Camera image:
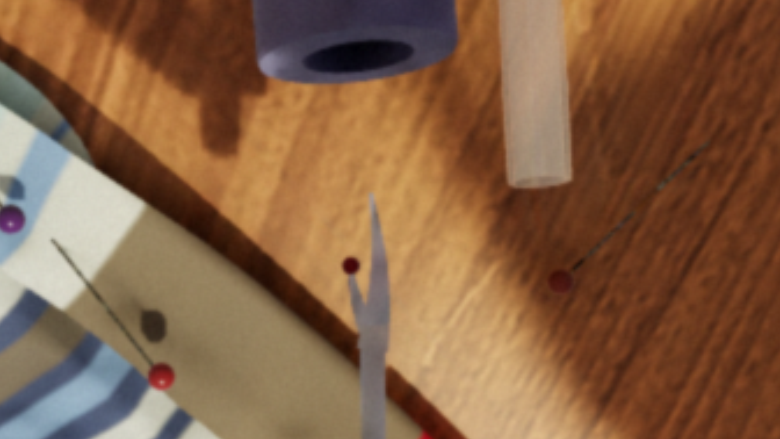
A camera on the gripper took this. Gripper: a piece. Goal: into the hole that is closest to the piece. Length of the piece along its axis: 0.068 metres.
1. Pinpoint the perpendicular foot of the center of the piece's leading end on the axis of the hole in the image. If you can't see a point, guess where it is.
(368, 194)

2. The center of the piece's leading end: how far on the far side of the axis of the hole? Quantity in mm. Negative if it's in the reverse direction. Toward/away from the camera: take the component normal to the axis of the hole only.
-1

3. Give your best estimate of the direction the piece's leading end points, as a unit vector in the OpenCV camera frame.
[-0.01, -1.00, -0.03]

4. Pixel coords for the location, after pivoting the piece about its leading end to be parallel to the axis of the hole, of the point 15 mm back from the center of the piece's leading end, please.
(384, 336)

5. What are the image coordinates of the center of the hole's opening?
(357, 57)

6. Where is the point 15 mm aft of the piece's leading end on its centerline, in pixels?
(374, 337)

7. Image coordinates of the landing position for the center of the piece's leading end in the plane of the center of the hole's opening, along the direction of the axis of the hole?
(361, 54)

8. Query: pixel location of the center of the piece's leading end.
(372, 192)

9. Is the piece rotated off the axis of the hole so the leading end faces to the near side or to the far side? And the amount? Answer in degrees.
2 deg to the near side

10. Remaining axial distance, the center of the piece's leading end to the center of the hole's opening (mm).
14 mm
